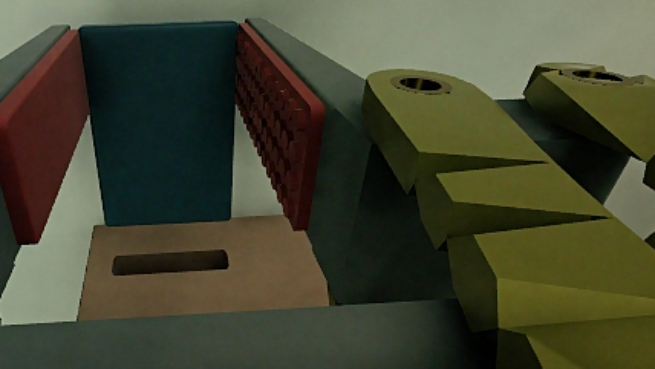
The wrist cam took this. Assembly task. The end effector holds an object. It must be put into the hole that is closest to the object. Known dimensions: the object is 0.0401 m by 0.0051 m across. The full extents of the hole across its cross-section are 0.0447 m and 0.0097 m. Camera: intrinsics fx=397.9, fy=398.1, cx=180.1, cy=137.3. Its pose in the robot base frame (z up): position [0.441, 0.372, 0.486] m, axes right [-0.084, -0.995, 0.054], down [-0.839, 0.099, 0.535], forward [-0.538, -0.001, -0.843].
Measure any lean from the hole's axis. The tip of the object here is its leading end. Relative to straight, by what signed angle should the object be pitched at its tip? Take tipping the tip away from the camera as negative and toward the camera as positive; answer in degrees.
-5°
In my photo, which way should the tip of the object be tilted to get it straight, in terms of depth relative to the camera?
Away from the camera
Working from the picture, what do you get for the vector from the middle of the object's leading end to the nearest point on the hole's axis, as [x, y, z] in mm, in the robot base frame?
[0.0, 0.2, -10.2]
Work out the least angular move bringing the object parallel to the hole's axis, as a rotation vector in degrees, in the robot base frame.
[0, -5, 0]
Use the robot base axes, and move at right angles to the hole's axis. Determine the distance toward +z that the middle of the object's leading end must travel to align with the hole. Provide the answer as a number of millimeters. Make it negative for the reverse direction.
-10
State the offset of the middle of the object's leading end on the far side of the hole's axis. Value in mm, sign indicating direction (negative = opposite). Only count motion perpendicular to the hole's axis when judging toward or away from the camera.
-10
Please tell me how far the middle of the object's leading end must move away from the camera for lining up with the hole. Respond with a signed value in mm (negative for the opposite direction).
10
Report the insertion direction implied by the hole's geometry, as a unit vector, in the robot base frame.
[-1.00, 0.06, 0.00]
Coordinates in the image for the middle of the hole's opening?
[170, 262]
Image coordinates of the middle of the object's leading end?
[168, 220]
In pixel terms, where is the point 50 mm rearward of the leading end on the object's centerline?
[160, 70]
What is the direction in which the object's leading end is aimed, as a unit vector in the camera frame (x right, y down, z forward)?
[0.03, 0.89, 0.45]
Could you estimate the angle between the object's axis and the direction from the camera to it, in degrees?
51 degrees
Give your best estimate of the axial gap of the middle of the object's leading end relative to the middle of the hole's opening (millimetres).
32 mm
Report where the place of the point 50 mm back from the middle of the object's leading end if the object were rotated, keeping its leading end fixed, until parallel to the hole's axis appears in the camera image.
[160, 76]
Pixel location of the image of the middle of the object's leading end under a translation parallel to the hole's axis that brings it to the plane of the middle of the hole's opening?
[172, 284]
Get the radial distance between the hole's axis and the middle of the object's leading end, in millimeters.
10 mm
